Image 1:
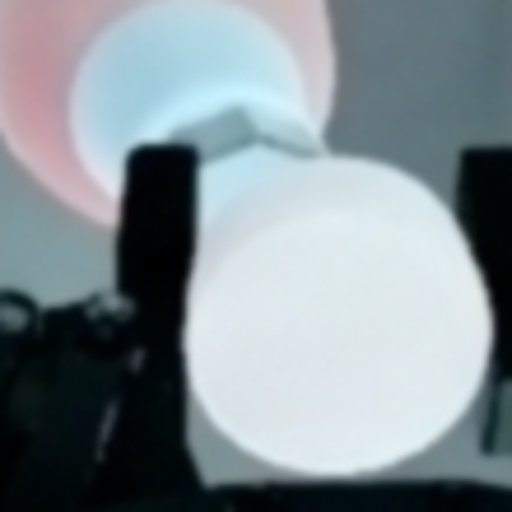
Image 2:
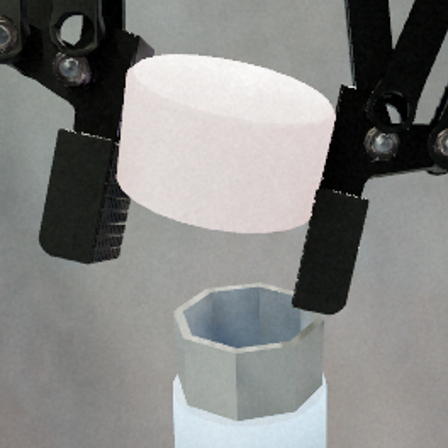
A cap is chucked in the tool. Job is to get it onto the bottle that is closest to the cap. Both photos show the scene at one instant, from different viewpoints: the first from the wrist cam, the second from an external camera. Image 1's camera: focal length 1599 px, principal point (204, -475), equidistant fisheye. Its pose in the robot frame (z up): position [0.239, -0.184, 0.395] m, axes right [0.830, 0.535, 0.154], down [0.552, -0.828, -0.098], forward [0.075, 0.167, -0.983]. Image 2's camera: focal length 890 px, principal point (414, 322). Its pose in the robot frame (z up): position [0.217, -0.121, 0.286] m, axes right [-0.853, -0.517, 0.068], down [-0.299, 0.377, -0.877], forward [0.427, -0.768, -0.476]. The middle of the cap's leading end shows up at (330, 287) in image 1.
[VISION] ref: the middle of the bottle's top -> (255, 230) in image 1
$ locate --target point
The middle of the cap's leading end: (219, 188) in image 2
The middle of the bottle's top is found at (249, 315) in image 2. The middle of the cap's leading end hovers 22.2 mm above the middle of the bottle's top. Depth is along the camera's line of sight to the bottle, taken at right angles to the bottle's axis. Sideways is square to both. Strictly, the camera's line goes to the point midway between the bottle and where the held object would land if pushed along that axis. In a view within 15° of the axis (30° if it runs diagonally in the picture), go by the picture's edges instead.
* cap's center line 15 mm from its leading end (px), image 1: (339, 340)
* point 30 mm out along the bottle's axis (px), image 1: (310, 324)
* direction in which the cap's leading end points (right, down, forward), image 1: [0.02, 0.11, 0.99]
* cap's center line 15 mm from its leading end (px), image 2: (234, 93)
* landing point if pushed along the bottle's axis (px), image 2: (224, 316)
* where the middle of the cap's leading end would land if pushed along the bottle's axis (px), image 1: (288, 222)
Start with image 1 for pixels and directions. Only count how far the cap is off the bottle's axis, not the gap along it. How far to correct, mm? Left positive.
3.8 mm
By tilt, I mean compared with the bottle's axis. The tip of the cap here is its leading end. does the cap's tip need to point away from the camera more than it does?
no
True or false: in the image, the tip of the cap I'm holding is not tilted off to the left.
True
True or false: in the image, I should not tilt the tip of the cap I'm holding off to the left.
False
